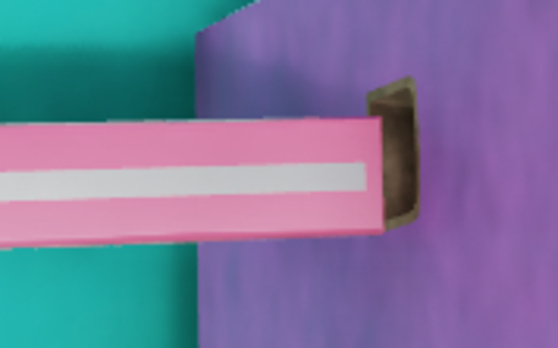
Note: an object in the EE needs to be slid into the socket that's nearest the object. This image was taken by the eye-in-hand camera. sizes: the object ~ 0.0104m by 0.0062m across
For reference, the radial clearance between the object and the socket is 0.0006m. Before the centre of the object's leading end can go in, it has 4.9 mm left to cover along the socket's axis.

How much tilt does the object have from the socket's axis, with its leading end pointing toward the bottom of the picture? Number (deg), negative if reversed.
-8

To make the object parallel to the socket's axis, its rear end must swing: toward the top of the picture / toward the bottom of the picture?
Up

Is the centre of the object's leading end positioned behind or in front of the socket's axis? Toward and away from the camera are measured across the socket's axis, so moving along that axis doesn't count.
In front

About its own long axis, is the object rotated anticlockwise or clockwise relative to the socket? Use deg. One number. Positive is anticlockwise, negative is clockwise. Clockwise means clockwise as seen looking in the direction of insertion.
-11

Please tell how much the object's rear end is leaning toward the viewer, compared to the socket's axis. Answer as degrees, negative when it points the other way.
-10
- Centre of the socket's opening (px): [393, 155]
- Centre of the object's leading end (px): [372, 175]
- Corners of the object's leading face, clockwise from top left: [358, 118], [383, 116], [387, 235], [362, 234]
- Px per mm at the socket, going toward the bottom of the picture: 11.0
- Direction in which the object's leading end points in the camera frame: [0.93, -0.03, 0.36]
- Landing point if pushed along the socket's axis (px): [419, 181]
